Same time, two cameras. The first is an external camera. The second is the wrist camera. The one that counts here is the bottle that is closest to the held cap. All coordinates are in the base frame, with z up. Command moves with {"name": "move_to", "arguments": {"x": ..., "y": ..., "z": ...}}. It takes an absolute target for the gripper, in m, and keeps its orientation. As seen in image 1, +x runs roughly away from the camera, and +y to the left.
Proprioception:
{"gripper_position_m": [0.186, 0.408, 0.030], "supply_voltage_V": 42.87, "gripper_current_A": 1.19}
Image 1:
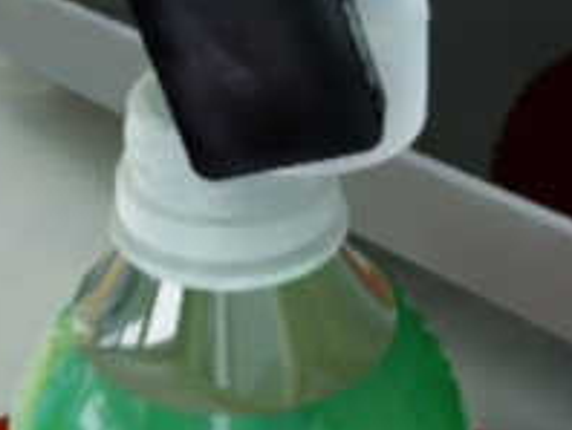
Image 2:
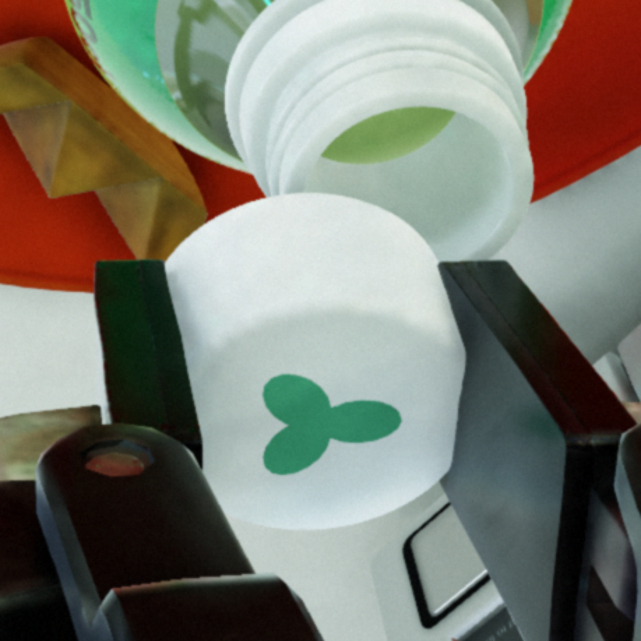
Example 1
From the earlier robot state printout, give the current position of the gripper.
[0.186, 0.408, 0.030]

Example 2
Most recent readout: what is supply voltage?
42.87 V

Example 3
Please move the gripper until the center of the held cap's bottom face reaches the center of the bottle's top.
{"name": "move_to", "arguments": {"x": 0.199, "y": 0.418, "z": 0.026}}

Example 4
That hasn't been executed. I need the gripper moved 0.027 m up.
{"name": "move_to", "arguments": {"x": 0.186, "y": 0.408, "z": 0.057}}
